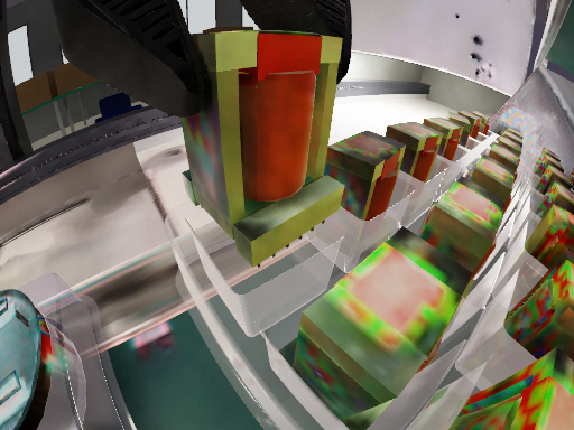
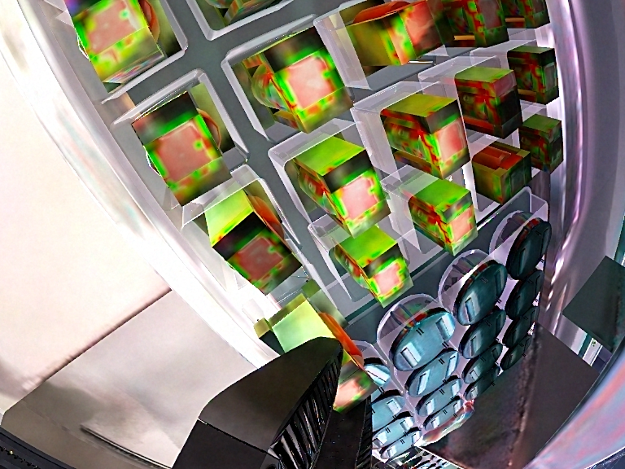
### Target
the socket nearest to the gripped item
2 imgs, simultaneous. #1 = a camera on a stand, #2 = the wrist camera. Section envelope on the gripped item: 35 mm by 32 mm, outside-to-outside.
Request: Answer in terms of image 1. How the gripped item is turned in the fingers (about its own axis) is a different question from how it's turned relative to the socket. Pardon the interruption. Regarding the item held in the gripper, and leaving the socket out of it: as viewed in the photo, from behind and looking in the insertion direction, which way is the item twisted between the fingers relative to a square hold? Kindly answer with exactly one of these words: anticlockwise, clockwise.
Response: anticlockwise

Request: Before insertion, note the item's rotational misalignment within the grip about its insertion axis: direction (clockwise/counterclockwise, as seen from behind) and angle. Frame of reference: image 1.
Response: Counterclockwise, 5°

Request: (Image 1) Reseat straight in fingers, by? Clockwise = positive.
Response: +5°

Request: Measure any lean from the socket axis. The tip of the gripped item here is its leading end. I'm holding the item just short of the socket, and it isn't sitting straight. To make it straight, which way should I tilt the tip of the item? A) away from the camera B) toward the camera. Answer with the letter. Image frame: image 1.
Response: B

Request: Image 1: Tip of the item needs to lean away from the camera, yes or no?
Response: No

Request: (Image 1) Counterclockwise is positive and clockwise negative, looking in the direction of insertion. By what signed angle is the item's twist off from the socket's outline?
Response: +6°
